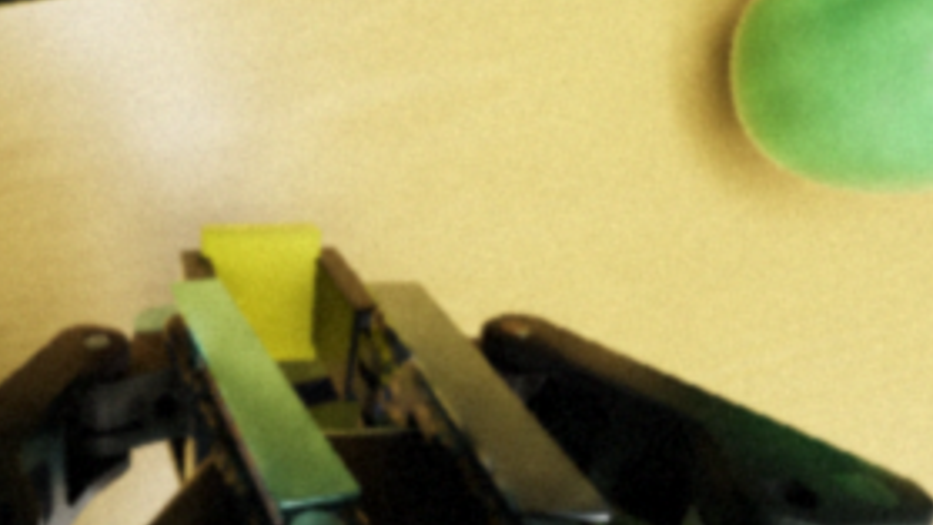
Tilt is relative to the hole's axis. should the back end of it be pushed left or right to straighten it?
left

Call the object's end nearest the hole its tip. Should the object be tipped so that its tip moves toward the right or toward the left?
Its tip should move toward the right.

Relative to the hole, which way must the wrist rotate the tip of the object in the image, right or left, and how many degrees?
Right, 9 degrees

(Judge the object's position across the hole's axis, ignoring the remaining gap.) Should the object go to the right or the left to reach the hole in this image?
The right

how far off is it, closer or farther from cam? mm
closer, 3.1 mm

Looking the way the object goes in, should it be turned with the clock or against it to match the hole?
Against it

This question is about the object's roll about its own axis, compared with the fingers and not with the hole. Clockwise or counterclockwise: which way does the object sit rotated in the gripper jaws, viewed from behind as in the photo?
Clockwise

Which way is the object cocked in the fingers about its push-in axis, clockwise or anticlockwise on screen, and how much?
clockwise, 5°

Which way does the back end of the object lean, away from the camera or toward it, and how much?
Away from the camera, 5 degrees.

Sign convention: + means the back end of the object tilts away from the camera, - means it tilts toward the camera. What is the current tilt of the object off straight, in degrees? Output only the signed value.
+5
